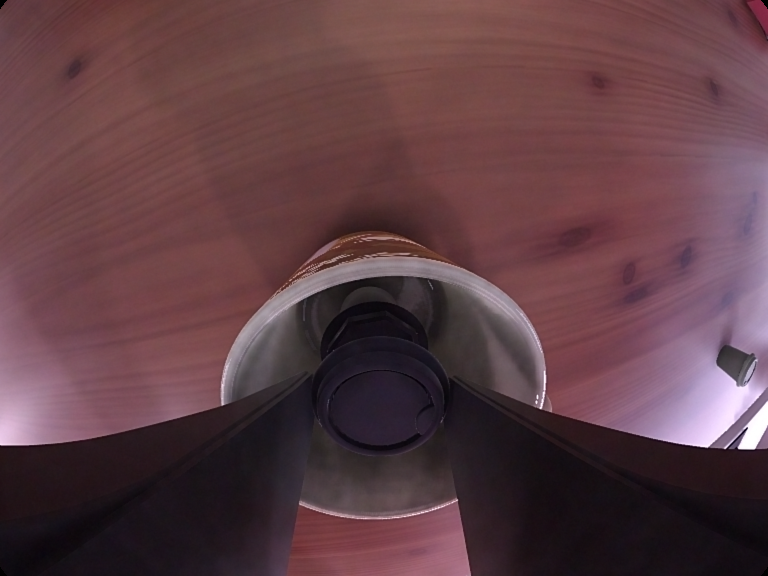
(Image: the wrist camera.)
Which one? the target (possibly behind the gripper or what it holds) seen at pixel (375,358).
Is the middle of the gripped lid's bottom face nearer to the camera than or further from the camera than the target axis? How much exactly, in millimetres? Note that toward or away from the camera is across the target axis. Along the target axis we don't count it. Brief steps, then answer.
Leading end at [380, 397], target at [375, 358]
Gap along the axis ≈ 20.8 mm
Pushed straight on, it lands at [374, 357]
Its miss has a component of 1.2 px nearer to the camera
Scale that way ≈ 2.73 px/mm
Offset = 1.2 / 2.73 = 0.4 mm
Final answer: Nearer, 0.4 mm

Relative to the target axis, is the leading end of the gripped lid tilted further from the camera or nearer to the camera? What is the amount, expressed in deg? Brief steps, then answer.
If it were straight, the gripped lid would be seen about 37° from end-on
It's seen about 37° from end-on
Its tail end leans 37 - 37 = 0°
Final answer: 0°

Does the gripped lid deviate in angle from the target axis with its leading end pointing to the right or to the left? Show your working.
Leading end at [380, 397]
10 mm back along its center line: [381, 422]
If it were straight, that would be at [383, 422]
The difference has a component of 2.9 px to the left
At about 4.29 px/mm, that's 2.9 / 4.29 = 0.7 mm
Its tail end leans asin(0.7 / 10) = 4° that way, so its leading end points to the right
Final answer: Right

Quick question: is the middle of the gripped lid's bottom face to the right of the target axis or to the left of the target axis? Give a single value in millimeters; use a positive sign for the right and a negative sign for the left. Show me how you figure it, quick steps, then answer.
Leading end at [380, 397], target at [375, 358]
Gap along the axis ≈ 20.8 mm
Pushed straight on, it lands at [374, 357]
Its miss has a component of 0.5 px to the left
Scale that way ≈ 3.18 px/mm
Offset = 0.5 / 3.18 = 0.2 mm
Final answer: -0.2

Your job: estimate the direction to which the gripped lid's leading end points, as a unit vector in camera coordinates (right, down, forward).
[-0.03, -0.31, 0.95]

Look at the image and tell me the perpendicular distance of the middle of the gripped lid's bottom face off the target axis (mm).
0.5 mm
